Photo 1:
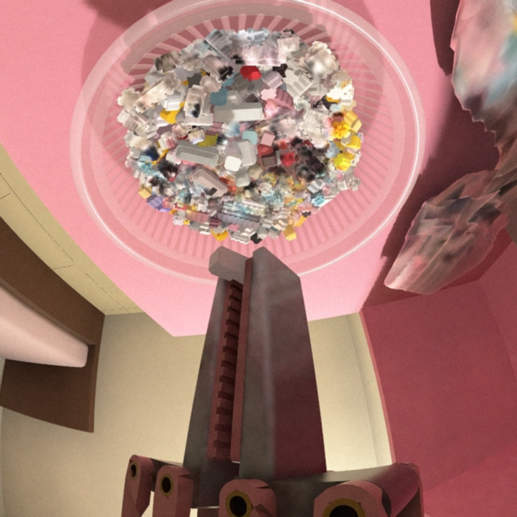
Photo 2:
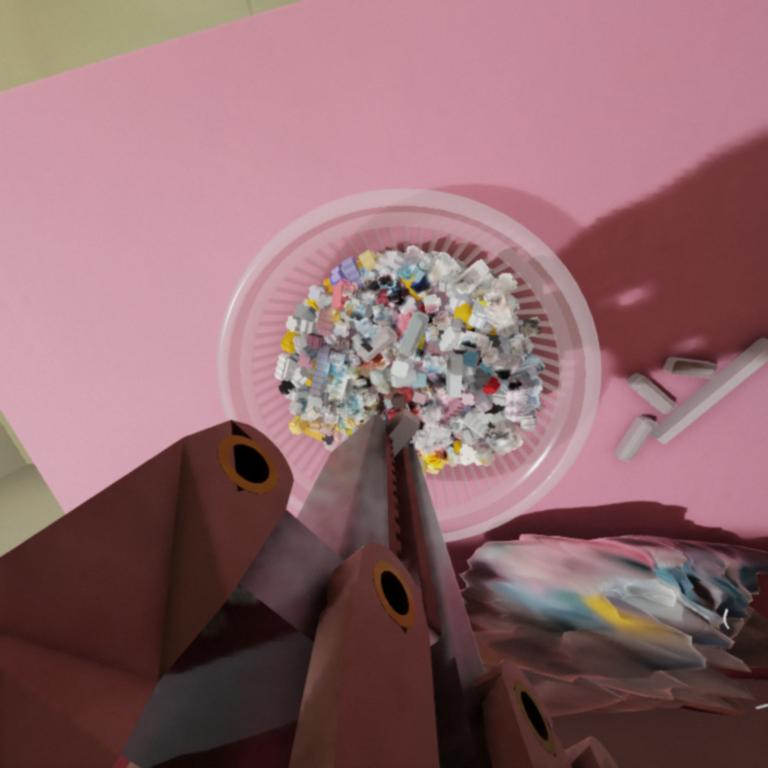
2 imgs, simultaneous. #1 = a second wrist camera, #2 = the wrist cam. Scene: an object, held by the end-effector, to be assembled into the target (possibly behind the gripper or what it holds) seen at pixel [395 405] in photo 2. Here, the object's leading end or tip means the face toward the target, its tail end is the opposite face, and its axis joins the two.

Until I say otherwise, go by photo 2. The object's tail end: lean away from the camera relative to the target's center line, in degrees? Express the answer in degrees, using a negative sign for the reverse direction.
-4.3
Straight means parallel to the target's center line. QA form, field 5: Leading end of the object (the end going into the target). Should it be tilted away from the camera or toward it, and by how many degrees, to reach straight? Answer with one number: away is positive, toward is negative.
-4.3°
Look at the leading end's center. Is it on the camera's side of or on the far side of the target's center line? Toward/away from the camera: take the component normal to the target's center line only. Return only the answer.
camera's side
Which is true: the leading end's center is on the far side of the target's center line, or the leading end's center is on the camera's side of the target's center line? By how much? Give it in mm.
8.1 mm to the camera's side
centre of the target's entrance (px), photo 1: [254, 190]
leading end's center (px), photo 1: [240, 261]
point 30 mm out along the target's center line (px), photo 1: [262, 245]
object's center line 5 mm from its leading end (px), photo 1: [240, 274]
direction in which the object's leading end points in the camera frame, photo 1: [-0.03, -0.78, 0.63]
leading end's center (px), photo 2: [390, 434]
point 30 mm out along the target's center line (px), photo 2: [388, 443]
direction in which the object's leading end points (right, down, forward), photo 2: [0.07, -0.31, 0.95]
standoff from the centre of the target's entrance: 37.4 mm
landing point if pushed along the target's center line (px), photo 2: [399, 388]
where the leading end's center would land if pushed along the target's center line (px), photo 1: [235, 188]
